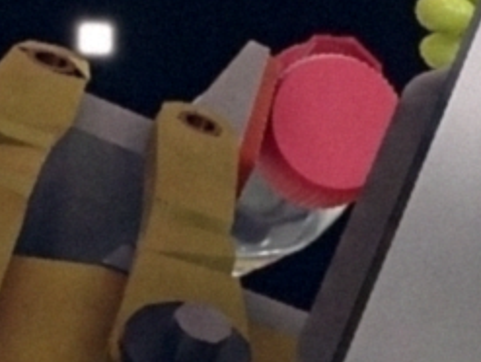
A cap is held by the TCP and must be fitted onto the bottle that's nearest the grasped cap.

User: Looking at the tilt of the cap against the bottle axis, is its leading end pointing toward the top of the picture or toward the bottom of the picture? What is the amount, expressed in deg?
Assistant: up, 0.4 degrees
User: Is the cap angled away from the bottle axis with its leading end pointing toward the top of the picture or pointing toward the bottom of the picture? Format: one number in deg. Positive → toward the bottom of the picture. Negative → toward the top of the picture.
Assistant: -0.4
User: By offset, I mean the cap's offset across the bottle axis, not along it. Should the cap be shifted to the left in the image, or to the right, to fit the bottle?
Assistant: It should be shifted to the right.
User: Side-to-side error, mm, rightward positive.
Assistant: -6.0 mm
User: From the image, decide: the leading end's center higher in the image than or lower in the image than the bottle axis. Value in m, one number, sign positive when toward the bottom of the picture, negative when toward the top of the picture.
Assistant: 0.0169
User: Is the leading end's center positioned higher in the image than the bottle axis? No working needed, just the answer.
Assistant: no
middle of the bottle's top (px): x=336, y=82
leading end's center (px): x=319, y=139
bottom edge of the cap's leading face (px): x=316, y=209
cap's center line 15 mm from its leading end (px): x=338, y=122
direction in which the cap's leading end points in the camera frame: [-0.36, 0.30, 0.88]
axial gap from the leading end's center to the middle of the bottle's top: 0.0090 m
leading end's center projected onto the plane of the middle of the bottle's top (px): x=309, y=149
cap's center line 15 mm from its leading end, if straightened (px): x=338, y=121
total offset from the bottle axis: 0.0179 m
